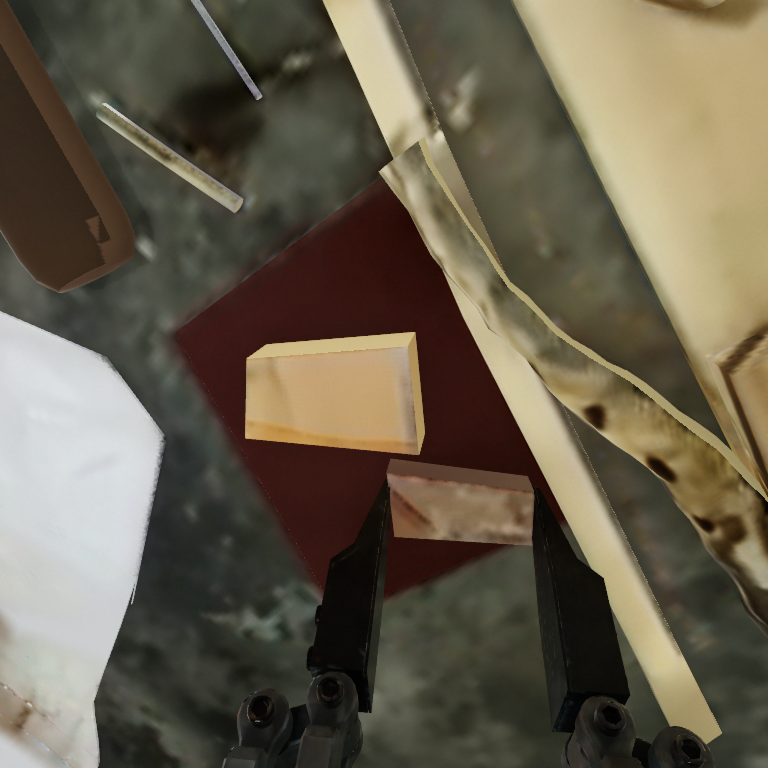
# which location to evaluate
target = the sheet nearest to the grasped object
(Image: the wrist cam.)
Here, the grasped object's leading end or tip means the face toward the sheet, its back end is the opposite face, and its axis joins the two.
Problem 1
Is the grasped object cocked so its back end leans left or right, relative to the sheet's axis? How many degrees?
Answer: right, 1 degree
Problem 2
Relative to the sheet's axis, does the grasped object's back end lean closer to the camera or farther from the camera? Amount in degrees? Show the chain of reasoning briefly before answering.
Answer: If it were straight, the grasped object would be seen about 29° from end-on
It's seen about 20° from end-on
Its back end leans 29 - 20 = 9° closer to the camera, so its leading end points farther from the camera
=> closer, 9 degrees
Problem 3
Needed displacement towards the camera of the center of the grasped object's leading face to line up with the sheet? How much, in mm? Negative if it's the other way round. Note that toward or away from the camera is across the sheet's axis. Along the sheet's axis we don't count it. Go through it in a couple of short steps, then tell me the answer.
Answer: Leading end at (459, 492), sheet at (362, 423)
Gap along the axis ≈ 8.8 mm
Pushed straight on, it lands at (460, 478)
Its miss has a component of 23.9 px farther from the camera
Scale that way ≈ 2.83 px/mm
Offset = 23.9 / 2.83 = 8.4 mm
=> 8.4
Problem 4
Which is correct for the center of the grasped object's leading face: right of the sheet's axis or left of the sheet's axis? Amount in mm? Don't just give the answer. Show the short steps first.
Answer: Leading end at (459, 492), sheet at (362, 423)
Gap along the axis ≈ 8.8 mm
Pushed straight on, it lands at (460, 478)
Its miss has a component of 109.5 px right
Scale that way ≈ 3.16 px/mm
Offset = 109.5 / 3.16 = 34.7 mm
=> right, 34.7 mm
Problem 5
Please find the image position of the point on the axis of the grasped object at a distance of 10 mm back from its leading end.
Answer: (460, 504)
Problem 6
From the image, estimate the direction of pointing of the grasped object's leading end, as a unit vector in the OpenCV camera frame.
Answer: [0.11, -0.17, 0.98]
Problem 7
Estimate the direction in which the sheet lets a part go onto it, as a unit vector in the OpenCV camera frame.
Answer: [0.17, -0.32, 0.93]
